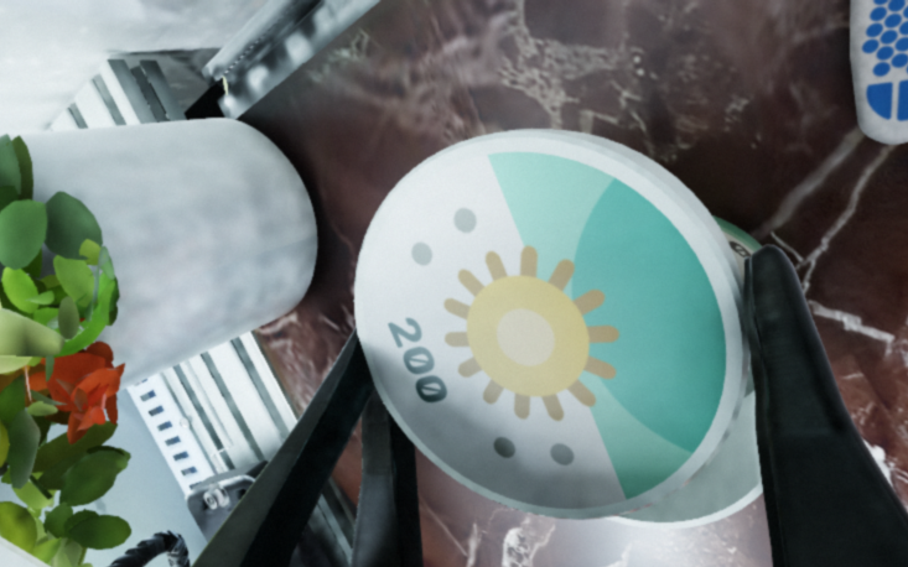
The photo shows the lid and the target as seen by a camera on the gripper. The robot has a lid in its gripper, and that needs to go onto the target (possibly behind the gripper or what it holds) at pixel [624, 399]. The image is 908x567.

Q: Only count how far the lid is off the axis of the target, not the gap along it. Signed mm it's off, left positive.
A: 15 mm
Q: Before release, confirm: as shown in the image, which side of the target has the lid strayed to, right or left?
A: Left
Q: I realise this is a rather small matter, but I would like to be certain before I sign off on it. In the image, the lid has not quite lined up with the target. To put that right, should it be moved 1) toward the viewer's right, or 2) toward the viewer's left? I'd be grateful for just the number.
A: 1
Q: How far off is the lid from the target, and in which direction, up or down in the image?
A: 29 mm up
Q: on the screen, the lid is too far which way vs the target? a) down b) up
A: b
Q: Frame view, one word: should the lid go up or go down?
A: down
